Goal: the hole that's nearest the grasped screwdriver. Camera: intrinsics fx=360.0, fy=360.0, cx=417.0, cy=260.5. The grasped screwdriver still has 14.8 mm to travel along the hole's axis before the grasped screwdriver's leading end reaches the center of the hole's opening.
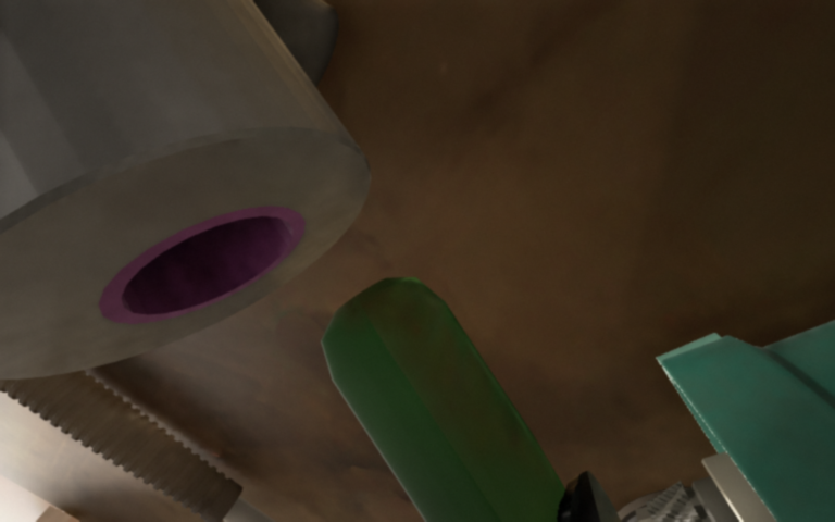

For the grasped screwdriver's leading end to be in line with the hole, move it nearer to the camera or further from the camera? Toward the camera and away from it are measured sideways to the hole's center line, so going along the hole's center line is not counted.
nearer
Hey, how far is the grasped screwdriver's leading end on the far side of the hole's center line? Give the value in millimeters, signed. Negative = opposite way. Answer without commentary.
8.3
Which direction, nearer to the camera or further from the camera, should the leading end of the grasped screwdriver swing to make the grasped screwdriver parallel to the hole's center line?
further
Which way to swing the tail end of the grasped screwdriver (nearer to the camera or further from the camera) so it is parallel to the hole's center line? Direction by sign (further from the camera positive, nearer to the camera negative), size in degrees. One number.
-4
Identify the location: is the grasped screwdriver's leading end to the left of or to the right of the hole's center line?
right
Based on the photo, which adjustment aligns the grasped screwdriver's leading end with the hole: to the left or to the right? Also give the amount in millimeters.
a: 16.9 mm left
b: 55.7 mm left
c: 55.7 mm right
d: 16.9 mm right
a
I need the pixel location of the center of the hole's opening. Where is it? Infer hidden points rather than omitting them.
(219, 267)
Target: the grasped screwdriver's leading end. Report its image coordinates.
(361, 294)
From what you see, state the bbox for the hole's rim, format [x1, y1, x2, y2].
[121, 216, 292, 314]
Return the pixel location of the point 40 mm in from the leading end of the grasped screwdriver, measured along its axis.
(482, 481)
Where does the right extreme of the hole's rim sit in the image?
(293, 226)
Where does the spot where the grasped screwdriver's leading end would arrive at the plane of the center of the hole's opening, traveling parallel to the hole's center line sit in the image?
(318, 231)
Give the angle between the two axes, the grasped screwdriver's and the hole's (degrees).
4 degrees
